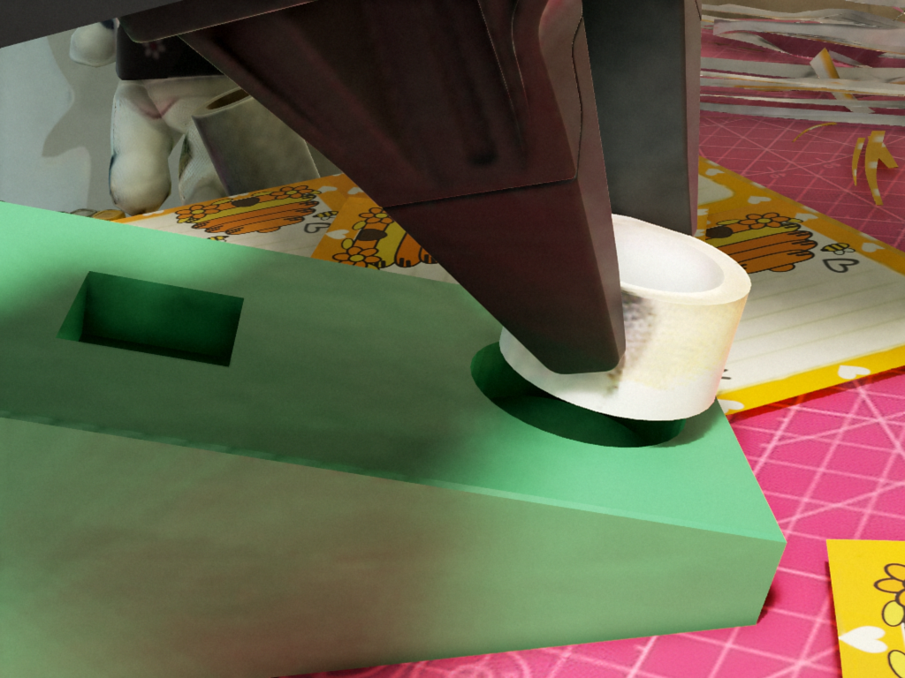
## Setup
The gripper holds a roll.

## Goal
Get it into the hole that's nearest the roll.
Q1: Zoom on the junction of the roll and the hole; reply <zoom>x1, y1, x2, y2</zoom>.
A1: <zoom>400, 120, 860, 580</zoom>
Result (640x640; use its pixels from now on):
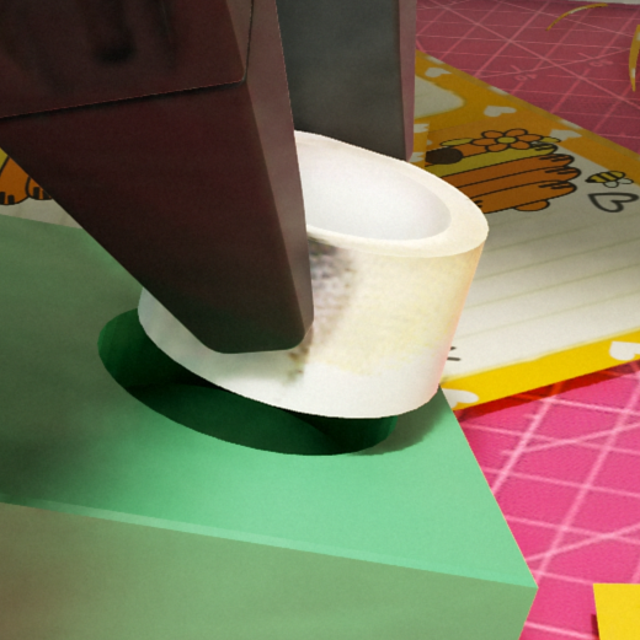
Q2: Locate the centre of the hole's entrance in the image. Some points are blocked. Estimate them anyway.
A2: (247, 374)
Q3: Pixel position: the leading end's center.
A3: (288, 339)
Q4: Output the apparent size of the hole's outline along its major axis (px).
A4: 309
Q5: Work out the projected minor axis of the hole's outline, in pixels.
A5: 130
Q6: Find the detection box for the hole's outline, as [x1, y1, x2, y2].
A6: [98, 303, 397, 455]
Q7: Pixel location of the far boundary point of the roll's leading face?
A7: (303, 284)
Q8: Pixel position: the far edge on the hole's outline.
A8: (265, 316)
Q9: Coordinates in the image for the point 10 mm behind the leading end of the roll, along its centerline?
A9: (310, 259)
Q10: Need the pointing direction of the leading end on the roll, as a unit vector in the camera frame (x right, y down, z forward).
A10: [-0.20, 0.89, 0.41]
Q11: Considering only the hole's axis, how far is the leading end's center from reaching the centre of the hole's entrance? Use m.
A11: 0.0061 m
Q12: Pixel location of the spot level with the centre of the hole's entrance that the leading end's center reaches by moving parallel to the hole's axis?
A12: (274, 386)
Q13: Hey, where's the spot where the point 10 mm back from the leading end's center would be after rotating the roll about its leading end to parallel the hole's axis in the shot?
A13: (311, 260)
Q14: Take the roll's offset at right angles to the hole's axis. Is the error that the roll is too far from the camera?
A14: No
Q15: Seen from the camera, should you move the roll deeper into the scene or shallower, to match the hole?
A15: Deeper
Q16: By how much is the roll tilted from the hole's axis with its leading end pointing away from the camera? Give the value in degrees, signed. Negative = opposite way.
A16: 0.0
